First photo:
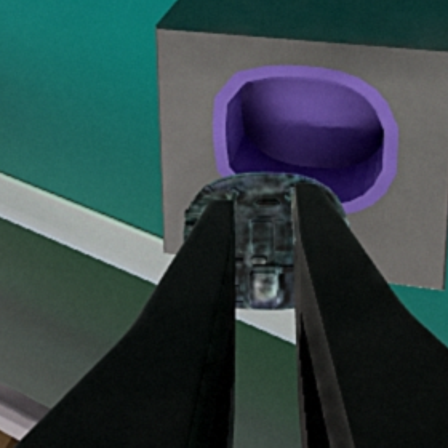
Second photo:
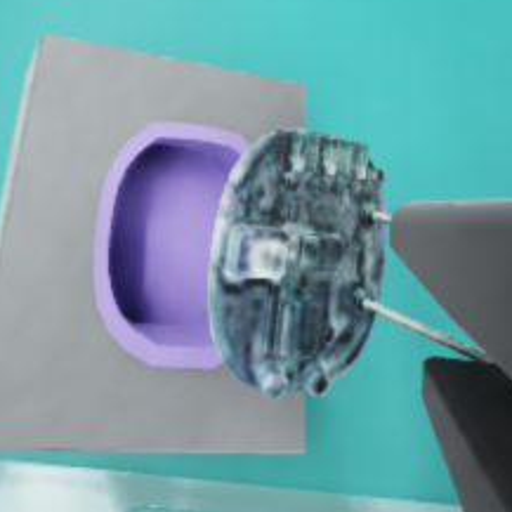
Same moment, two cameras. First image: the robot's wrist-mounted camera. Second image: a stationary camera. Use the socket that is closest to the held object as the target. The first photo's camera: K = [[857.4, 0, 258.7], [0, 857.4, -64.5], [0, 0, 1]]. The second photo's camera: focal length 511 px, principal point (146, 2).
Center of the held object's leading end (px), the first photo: (264, 240)
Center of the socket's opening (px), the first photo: (301, 142)
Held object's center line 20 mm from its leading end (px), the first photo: (266, 318)
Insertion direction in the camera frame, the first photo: [0.20, -0.27, 0.94]
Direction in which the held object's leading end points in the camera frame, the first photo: [0.00, -0.13, 0.99]
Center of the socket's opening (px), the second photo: (191, 234)
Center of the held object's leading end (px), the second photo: (300, 251)
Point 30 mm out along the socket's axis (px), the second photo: (303, 261)
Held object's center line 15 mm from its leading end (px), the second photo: (440, 324)
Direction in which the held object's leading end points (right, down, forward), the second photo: [-0.40, 0.09, 0.91]
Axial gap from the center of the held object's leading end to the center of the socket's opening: 29 mm
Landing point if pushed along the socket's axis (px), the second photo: (192, 228)
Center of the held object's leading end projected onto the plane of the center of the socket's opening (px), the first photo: (297, 140)

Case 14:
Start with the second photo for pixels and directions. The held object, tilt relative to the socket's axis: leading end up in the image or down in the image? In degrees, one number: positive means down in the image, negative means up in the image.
-11

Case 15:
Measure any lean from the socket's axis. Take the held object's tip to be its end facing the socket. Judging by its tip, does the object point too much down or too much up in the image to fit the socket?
up

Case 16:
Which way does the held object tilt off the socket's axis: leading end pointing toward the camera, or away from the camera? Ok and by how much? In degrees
Toward, 10°

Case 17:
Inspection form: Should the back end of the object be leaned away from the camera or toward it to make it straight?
The back end should be leaned 10° toward the camera.

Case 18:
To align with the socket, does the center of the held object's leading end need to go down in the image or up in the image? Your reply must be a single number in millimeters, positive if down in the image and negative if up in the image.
1

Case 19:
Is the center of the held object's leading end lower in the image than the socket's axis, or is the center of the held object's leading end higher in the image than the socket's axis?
Higher

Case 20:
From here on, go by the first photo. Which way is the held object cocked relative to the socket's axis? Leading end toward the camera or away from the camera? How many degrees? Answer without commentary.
Away, 12°

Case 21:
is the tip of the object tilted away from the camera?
yes
